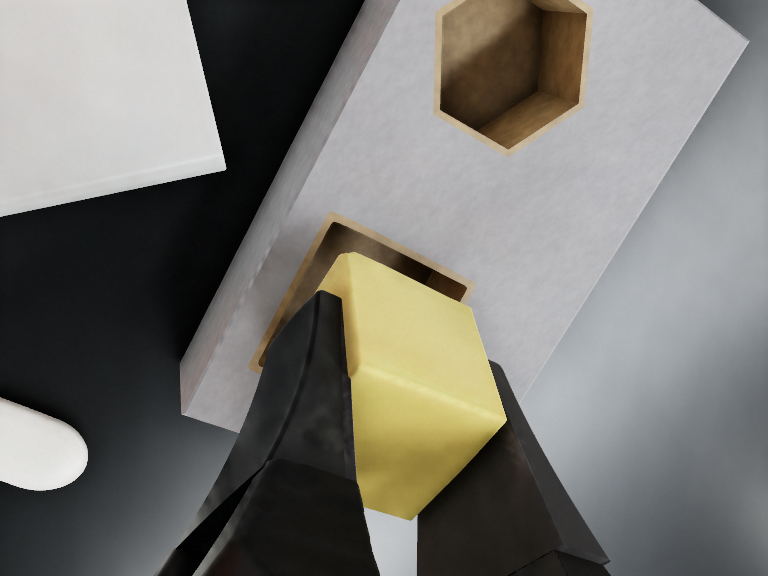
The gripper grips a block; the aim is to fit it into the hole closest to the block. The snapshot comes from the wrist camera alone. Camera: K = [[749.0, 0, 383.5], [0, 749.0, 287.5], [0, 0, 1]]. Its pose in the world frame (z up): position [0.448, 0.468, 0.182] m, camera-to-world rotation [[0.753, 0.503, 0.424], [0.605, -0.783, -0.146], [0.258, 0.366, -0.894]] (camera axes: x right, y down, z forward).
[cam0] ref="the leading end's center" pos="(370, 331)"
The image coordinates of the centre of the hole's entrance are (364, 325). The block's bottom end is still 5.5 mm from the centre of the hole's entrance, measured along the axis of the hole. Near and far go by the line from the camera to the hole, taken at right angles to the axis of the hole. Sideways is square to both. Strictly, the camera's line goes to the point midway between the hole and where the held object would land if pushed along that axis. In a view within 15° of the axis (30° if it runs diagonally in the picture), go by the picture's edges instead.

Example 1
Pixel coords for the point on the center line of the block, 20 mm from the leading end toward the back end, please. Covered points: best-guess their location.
(380, 393)
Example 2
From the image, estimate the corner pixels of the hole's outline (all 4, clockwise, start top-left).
(333, 219), (470, 285), (391, 418), (253, 368)
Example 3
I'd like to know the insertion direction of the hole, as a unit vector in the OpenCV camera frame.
[-0.26, -0.37, 0.89]
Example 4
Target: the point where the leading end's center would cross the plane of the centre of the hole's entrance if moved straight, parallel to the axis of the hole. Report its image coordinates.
(364, 322)
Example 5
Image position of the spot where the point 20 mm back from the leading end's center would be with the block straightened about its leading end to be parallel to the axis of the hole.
(393, 372)
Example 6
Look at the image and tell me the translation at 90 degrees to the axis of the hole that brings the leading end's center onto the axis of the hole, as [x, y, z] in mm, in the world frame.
[0.6, -0.8, 0.0]
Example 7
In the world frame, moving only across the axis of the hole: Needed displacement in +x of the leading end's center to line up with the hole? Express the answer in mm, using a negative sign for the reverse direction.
0.6
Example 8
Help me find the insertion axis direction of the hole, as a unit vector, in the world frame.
[0.00, 0.00, -1.00]
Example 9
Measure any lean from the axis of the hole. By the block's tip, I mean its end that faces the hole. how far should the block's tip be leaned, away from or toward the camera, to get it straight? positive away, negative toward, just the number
+10°
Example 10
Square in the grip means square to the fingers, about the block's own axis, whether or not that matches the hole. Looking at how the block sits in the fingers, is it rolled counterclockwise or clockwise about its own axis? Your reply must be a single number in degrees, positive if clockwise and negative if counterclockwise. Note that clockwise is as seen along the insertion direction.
-1
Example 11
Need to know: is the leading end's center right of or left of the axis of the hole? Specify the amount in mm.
0.5 mm right
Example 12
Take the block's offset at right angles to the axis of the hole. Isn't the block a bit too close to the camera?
Yes
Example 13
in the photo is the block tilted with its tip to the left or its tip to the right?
right
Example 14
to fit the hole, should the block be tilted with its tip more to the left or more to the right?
left
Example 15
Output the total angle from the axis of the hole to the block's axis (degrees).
16
